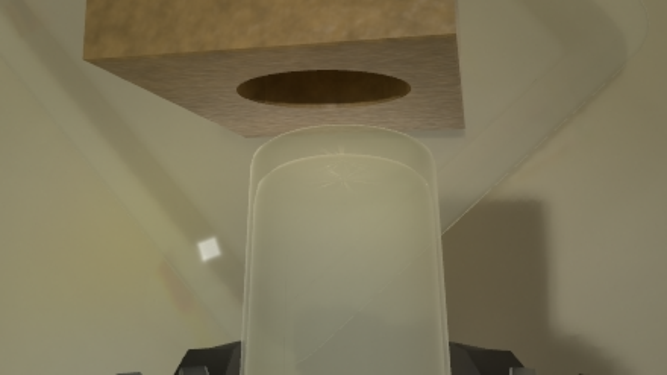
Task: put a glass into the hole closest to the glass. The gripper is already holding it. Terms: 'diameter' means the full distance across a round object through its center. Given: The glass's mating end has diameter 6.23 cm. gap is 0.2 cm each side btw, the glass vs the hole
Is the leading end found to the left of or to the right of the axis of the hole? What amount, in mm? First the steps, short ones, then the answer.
Leading end at (342,157), hole at (323,91)
Gap along the axis ≈ 28.2 mm
Pushed straight in, it lands at (341,77)
Its miss has a component of 18.0 px right
Scale that way ≈ 2.73 px/mm
Offset = 18.0 / 2.73 = 6.6 mm
Answer: right, 6.6 mm
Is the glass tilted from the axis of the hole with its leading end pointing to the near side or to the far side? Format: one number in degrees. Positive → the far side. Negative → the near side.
+14
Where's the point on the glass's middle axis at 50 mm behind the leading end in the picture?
(343,307)
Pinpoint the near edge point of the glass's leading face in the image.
(343,121)
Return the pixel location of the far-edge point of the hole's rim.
(324,108)
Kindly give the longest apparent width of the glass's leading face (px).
175 px
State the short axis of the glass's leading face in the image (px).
65 px
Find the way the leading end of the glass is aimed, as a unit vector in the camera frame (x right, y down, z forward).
[0.01, -0.90, 0.44]
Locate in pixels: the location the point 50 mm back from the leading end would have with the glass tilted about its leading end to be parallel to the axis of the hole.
(344,309)
